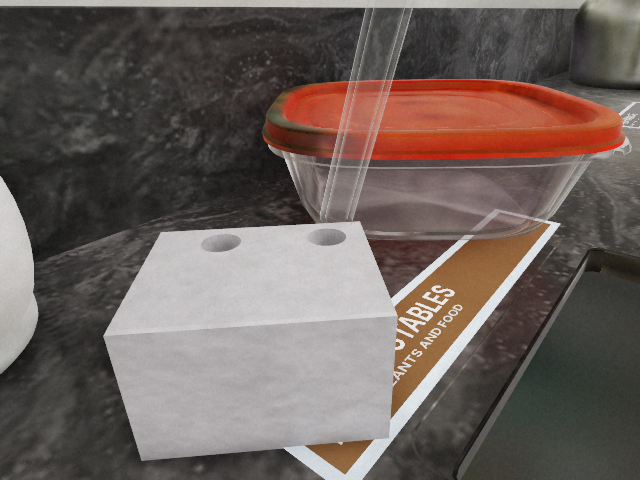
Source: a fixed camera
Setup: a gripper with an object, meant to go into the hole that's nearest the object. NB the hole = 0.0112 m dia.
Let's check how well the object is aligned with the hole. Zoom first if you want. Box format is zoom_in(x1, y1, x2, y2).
zoom_in(250, 80, 450, 280)
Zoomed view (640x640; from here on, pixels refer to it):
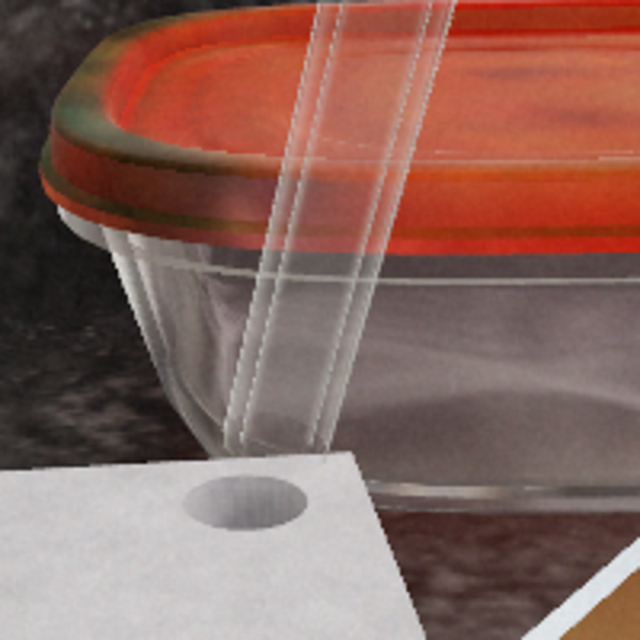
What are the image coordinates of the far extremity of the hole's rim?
(245, 474)
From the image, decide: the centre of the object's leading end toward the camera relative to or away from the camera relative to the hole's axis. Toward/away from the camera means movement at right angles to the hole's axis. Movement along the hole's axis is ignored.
Away
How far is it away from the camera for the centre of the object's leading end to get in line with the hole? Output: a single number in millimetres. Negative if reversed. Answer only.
-6.1
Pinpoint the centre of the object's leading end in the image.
(275, 444)
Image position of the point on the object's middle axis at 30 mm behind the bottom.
(351, 142)
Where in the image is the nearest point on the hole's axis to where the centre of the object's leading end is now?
(244, 472)
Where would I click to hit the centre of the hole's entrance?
(245, 501)
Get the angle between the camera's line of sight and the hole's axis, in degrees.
64°
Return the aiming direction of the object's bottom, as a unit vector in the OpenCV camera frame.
[-0.18, 0.77, 0.62]
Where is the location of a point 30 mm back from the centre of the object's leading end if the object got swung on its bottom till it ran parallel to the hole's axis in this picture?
(272, 112)
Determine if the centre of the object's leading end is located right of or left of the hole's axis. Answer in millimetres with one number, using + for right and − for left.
2.8
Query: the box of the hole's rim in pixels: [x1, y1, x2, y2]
[183, 475, 308, 530]
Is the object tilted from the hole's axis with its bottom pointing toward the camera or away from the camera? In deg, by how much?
Away, 12°
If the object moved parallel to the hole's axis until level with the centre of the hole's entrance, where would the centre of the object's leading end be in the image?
(275, 472)
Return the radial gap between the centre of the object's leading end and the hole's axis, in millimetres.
6.7 mm
